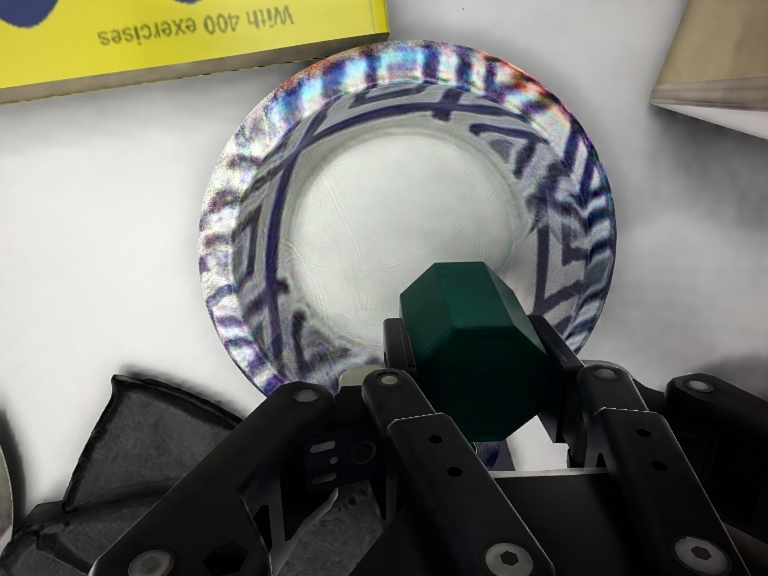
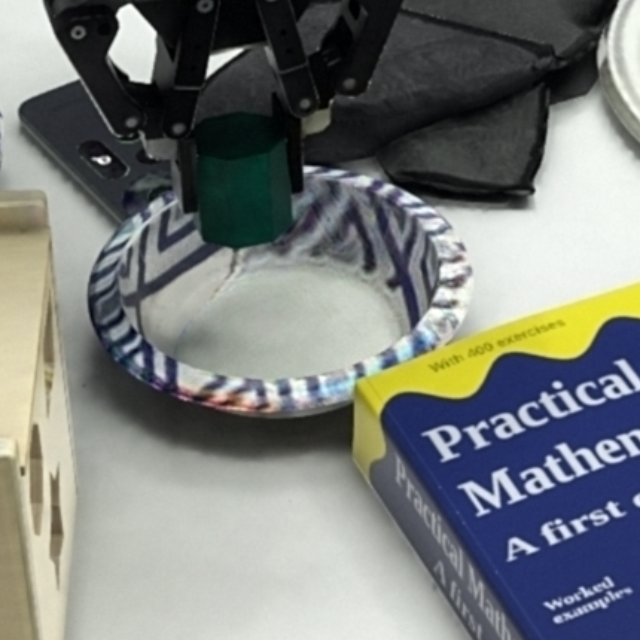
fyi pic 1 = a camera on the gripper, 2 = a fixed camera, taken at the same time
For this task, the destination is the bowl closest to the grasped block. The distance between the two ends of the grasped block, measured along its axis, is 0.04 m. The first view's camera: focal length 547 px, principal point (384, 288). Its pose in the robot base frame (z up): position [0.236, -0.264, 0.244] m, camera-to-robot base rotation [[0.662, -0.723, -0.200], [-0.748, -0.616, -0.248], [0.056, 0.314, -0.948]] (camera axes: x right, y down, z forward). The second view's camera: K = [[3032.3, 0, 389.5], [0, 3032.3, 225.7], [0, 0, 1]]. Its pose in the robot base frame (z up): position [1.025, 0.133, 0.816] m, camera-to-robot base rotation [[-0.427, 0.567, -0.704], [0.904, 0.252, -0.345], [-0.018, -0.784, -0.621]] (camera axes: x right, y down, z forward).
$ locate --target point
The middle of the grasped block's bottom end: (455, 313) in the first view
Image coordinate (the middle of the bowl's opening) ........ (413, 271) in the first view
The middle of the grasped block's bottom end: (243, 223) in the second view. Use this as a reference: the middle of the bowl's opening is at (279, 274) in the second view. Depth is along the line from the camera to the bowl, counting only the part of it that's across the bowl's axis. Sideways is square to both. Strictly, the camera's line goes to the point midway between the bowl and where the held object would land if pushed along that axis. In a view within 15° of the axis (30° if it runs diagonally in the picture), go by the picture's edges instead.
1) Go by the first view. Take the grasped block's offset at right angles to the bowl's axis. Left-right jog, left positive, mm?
7.4 mm
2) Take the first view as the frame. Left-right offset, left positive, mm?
-7.4 mm
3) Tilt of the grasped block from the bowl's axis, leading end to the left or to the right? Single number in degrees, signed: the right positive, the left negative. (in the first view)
4
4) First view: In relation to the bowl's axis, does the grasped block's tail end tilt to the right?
no
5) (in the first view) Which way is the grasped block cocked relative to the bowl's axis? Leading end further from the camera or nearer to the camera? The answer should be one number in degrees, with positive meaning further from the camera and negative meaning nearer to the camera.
-8
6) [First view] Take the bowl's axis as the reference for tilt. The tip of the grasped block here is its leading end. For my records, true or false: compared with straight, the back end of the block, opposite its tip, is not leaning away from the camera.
False
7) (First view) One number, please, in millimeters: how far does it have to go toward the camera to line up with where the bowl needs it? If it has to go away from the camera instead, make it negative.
+11.9 mm
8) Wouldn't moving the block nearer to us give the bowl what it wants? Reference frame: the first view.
Yes
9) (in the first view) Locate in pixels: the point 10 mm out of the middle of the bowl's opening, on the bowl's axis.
(416, 279)
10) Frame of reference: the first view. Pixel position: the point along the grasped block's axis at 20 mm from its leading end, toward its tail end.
(466, 346)
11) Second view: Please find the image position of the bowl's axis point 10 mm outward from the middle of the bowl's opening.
(278, 254)
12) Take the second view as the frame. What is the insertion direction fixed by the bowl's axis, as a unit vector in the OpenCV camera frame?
[0.02, 0.78, 0.62]
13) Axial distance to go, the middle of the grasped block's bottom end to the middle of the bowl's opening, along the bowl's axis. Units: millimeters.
22.3 mm
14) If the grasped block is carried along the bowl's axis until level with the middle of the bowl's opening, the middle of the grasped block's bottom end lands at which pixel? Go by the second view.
(246, 267)
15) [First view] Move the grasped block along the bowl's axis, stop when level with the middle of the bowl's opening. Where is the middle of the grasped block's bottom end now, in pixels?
(444, 291)
